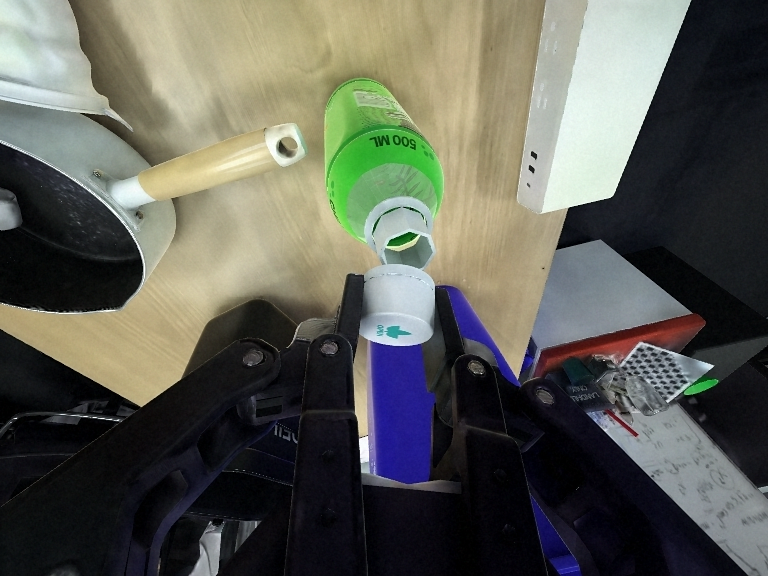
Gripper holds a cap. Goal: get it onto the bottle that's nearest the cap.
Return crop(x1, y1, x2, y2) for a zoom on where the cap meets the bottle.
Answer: crop(290, 200, 480, 390)
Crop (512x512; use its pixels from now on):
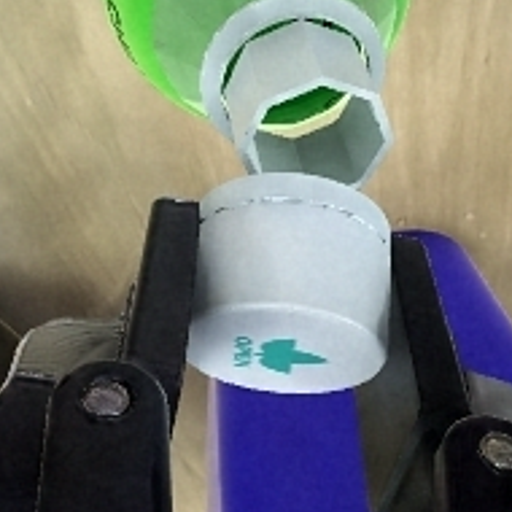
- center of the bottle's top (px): (316, 146)
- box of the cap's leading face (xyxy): [194, 170, 390, 277]
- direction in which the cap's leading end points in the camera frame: [0.10, -0.85, 0.52]
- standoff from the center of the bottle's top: 9.7 mm
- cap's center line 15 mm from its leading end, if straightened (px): (310, 302)
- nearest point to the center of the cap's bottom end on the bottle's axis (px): (329, 185)
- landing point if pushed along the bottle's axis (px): (280, 189)
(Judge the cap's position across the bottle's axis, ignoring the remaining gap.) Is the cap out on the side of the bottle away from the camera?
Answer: Yes
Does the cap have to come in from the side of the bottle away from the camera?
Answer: Yes
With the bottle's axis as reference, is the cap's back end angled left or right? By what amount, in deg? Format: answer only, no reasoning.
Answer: 17.2° left
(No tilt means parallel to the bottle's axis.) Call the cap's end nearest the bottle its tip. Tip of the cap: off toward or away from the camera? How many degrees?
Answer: Toward, 11.6°
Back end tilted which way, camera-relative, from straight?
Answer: Away from the camera.
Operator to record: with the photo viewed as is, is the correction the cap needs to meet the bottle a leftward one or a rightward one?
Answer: Rightward
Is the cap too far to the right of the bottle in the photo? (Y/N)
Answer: N
